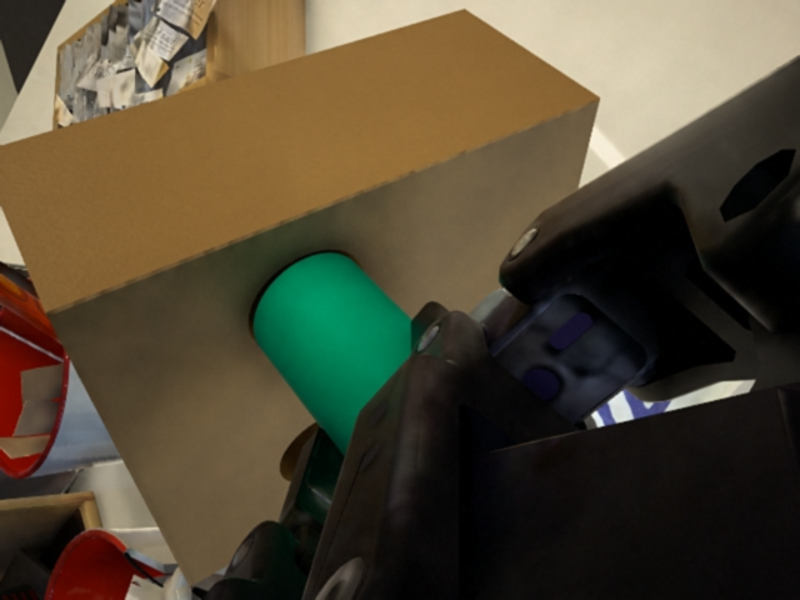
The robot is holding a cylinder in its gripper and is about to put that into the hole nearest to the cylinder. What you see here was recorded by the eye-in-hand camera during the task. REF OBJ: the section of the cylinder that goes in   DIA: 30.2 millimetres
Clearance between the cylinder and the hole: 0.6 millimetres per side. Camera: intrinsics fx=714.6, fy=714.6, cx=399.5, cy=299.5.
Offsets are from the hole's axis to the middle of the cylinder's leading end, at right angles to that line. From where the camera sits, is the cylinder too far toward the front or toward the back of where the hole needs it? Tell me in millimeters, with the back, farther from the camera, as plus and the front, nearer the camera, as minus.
-2 mm

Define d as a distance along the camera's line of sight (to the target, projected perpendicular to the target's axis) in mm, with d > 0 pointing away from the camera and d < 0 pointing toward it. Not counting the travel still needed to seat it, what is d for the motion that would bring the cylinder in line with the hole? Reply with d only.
2

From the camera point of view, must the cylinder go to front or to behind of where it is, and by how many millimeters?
To behind, 2 mm

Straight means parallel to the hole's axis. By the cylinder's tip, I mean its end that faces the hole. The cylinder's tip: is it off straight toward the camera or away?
Away, by 2°.

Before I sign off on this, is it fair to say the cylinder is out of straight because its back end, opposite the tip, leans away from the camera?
No

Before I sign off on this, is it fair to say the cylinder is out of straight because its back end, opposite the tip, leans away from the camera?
No

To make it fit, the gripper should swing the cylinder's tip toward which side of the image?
Right

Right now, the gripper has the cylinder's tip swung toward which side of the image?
Left
